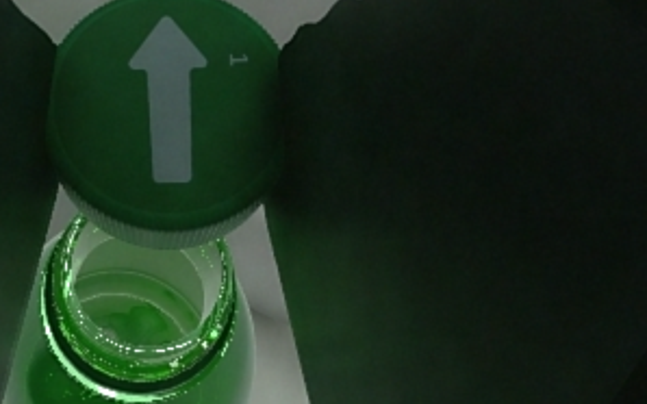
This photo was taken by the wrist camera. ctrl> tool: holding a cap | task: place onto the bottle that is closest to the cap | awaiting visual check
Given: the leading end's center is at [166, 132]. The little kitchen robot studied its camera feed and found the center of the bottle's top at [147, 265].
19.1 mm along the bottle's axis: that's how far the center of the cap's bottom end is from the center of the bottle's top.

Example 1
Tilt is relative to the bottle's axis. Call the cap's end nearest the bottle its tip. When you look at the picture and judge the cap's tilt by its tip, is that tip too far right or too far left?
The tip is too far right.

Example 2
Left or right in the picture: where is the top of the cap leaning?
Left

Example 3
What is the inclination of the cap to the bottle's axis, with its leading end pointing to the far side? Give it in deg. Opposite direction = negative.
10

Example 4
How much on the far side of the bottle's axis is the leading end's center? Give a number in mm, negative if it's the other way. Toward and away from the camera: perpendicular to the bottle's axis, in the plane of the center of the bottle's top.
11.8

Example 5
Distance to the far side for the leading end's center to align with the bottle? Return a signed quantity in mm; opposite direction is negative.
-11.8

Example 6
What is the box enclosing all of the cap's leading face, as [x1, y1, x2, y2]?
[51, 28, 282, 250]

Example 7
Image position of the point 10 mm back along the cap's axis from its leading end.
[168, 105]

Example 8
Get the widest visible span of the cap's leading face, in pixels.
232 px

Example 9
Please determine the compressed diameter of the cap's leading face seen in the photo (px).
221 px

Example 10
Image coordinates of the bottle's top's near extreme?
[125, 356]

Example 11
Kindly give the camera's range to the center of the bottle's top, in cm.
10.1 cm

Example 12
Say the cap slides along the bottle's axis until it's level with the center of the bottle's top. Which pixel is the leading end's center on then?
[153, 188]

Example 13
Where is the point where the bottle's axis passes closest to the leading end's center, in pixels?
[159, 221]

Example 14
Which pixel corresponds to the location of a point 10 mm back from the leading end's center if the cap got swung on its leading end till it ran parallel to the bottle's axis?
[175, 93]
